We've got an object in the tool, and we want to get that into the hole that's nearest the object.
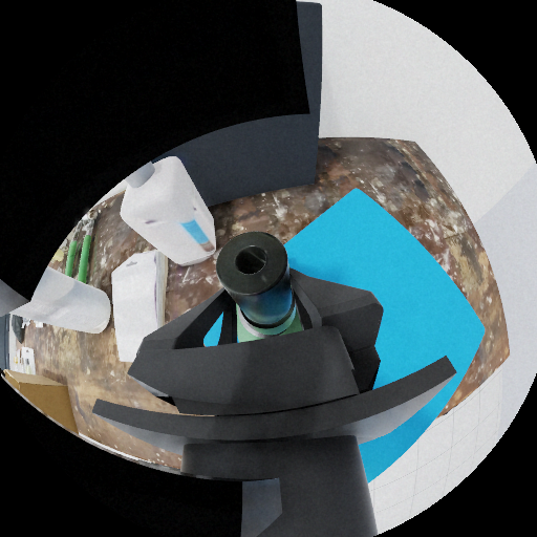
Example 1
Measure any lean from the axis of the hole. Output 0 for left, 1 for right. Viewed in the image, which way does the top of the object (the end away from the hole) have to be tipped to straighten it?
1

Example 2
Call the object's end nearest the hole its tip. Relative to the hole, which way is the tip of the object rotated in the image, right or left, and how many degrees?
Right, 2.4 degrees

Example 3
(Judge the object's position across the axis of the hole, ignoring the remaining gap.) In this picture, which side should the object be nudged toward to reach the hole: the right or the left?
It should be nudged toward the left.

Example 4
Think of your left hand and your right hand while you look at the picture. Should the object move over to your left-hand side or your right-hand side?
It should move over to the left-hand side.

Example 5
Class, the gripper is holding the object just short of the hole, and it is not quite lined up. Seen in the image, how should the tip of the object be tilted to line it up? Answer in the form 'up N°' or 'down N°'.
up 10.2°

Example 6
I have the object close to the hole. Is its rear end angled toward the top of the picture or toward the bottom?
Top

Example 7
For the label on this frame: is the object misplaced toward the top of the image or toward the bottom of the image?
Bottom

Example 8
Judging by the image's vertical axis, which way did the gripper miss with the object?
Down
